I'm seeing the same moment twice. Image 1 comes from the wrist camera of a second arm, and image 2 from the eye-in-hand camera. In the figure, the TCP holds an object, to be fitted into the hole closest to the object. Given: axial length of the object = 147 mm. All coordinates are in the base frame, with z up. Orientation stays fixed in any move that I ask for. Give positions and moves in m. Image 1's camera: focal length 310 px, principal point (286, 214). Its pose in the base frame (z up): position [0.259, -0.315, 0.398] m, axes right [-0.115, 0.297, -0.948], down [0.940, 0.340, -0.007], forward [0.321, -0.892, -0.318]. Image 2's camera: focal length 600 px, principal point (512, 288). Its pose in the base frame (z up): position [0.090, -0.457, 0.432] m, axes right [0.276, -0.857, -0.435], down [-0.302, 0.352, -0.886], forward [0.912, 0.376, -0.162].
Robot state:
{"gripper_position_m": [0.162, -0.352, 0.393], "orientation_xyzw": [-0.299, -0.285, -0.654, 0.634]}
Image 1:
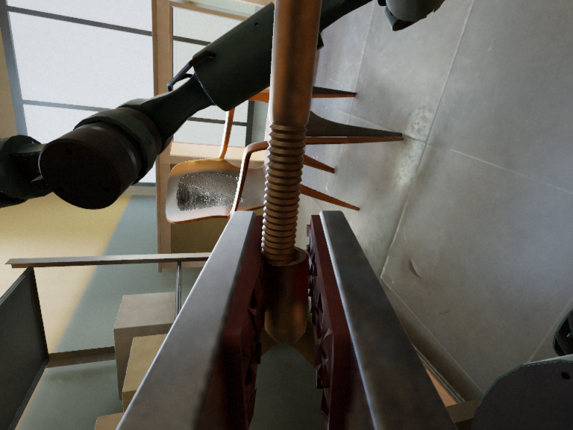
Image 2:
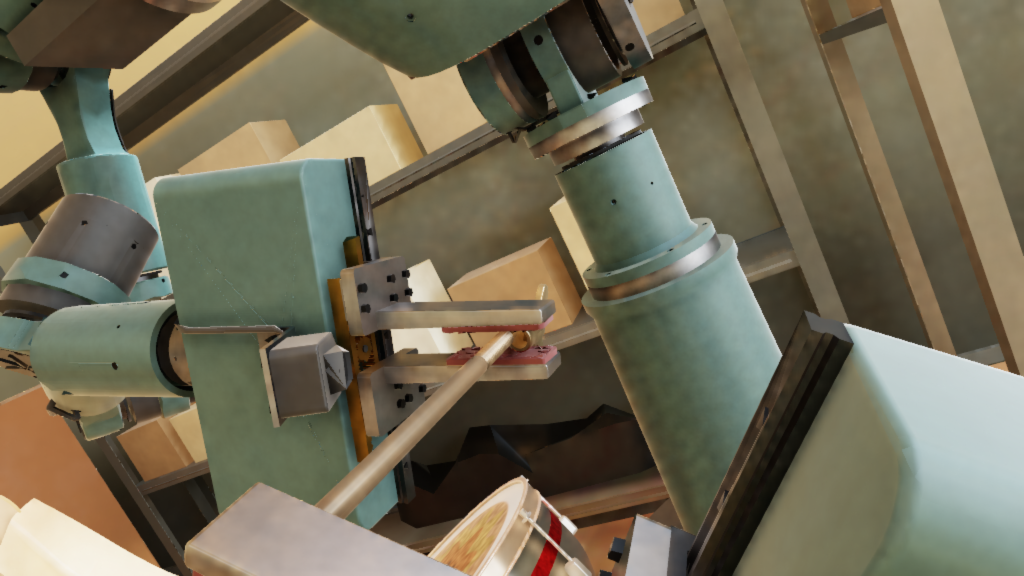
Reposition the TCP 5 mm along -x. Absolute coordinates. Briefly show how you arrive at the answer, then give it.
Now at [0.162, -0.352, 0.393]
Move by [-0.005, 0.000, 0.000]
x: 0.162 - 0.005 = 0.157
y: -0.352 + 0.000 = -0.352
z: 0.393 + 0.000 = 0.393
So: [0.157, -0.352, 0.393]
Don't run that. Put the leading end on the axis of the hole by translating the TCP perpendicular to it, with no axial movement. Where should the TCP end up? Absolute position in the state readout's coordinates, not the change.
[0.162, -0.356, 0.390]
